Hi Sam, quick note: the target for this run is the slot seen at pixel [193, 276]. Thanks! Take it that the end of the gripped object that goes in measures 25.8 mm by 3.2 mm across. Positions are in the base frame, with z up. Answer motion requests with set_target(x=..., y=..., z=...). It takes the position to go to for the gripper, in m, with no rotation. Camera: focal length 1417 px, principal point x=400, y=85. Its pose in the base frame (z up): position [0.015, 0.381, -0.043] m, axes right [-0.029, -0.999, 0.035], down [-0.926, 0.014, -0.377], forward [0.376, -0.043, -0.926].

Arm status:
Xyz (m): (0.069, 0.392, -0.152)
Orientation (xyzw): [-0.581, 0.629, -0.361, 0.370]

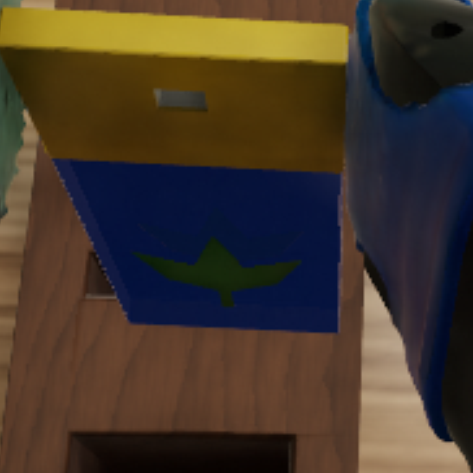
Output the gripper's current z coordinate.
-0.152
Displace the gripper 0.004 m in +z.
set_target(x=0.069, y=0.392, z=-0.148)
